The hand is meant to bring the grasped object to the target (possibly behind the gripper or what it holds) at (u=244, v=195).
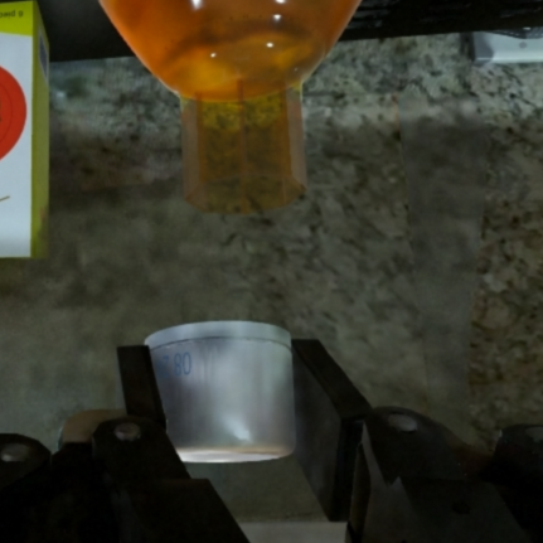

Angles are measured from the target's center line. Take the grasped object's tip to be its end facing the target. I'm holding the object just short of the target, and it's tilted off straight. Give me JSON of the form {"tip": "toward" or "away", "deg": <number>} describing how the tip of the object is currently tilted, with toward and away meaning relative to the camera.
{"tip": "away", "deg": 5}
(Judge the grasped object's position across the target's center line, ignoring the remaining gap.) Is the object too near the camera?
No
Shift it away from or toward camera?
Toward
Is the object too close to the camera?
No.
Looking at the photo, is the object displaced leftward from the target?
Yes
